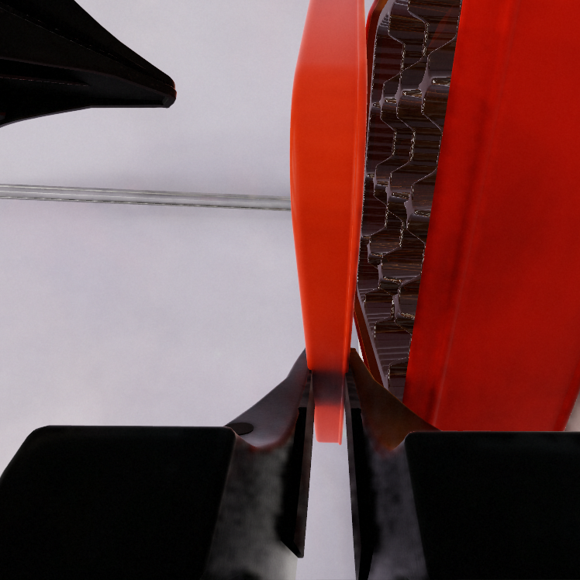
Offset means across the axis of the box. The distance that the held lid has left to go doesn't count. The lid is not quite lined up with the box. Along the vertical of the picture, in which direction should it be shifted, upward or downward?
Upward

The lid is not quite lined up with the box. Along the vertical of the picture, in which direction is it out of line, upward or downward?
Downward

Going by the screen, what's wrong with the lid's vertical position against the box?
It's low

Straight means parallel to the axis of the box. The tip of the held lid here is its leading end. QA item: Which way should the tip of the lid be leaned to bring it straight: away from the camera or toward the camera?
The tip should be leaned 5° away from the camera.

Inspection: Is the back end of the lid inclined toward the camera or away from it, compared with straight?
The back end is inclined 5° away from the camera.
